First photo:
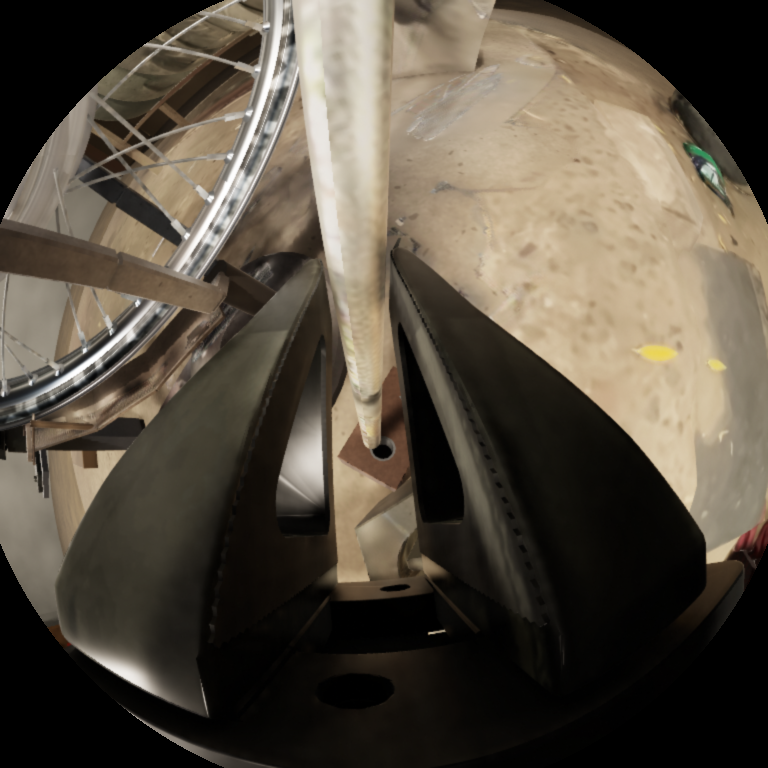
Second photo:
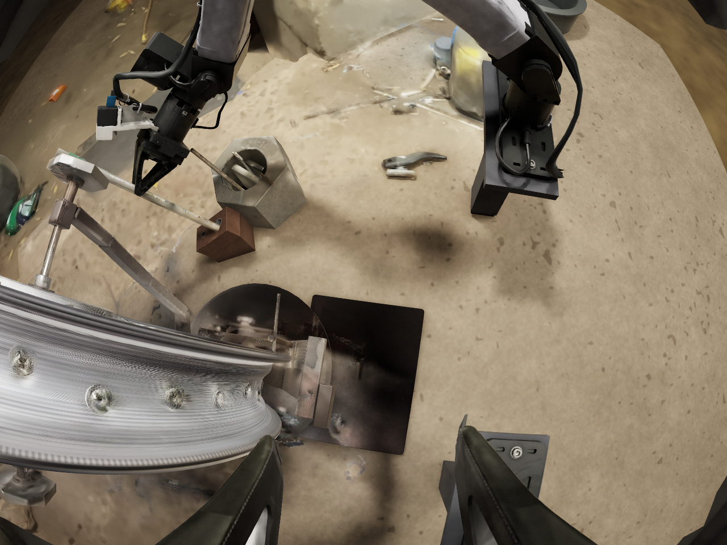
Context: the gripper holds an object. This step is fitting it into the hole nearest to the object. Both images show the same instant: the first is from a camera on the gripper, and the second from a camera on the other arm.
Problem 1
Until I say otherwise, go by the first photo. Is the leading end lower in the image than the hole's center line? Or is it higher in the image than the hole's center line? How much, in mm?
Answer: higher, 6 mm
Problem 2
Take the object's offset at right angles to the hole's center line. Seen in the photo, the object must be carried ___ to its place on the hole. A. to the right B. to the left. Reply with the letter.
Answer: A
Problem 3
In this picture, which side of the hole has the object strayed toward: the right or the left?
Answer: It has strayed toward the left.
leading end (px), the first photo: (371, 440)
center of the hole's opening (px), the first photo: (382, 448)
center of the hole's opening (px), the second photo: (218, 223)
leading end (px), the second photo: (217, 228)
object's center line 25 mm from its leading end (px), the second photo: (206, 223)
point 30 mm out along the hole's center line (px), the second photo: (205, 217)
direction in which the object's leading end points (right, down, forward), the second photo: [0.51, 0.28, 0.82]
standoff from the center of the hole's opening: 1 mm
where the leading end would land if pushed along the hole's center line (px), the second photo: (217, 228)
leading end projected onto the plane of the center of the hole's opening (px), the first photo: (371, 440)
